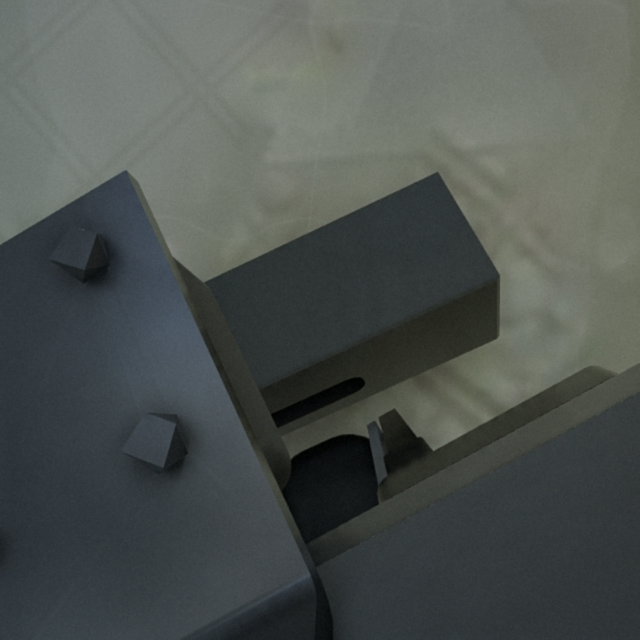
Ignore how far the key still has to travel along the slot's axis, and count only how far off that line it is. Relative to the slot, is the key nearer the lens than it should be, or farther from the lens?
Farther
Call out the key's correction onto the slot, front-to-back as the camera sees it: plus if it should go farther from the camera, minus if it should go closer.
-7.6 mm
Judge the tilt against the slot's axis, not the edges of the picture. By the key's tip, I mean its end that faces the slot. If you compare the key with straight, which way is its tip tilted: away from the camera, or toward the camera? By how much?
Away from the camera, 5 degrees
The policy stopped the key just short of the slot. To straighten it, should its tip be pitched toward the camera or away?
Its tip should be pitched toward the camera.
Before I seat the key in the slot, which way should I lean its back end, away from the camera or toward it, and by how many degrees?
Away from the camera, by 5 degrees.
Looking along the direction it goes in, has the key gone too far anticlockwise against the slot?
No
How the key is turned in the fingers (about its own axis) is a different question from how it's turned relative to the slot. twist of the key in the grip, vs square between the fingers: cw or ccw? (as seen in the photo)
cw
